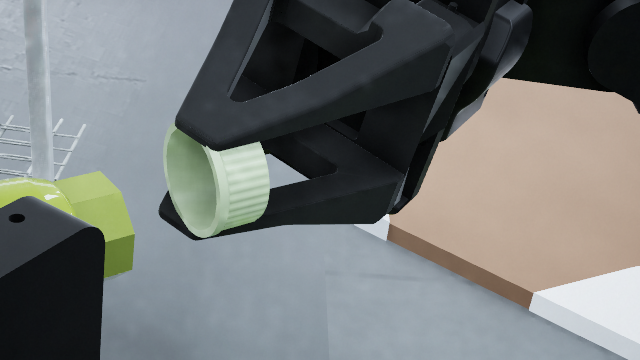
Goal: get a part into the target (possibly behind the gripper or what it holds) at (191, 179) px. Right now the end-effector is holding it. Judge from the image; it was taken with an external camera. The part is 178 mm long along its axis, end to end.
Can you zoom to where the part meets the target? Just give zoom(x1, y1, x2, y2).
zoom(90, 40, 370, 320)
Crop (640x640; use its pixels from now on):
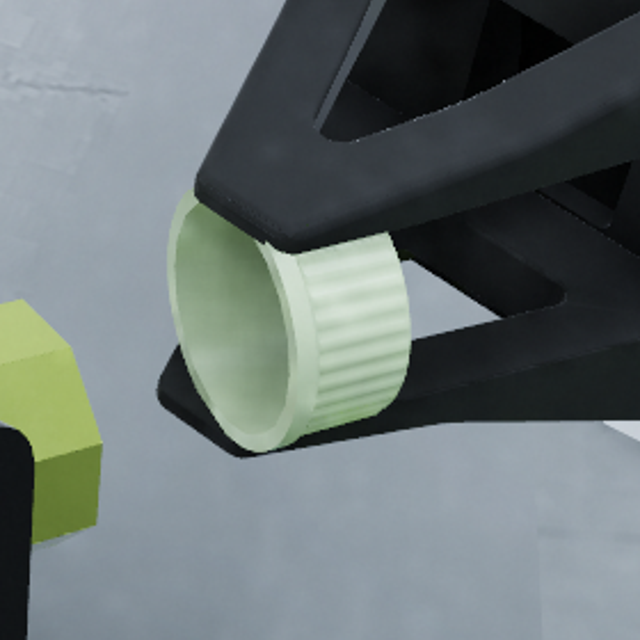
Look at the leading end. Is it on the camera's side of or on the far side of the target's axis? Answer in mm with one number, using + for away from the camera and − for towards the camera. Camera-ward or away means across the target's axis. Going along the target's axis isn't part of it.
-13.3
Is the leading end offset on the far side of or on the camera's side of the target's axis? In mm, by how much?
13.3 mm to the camera's side
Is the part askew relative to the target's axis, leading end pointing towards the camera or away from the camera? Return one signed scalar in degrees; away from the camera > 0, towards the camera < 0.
5
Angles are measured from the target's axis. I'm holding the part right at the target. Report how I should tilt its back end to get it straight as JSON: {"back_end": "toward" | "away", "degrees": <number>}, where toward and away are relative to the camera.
{"back_end": "away", "degrees": 5}
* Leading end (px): (41, 422)
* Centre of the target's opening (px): (231, 319)
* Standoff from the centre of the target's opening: 30.3 mm
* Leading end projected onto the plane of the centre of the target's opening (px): (291, 355)
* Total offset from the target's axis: 14.5 mm
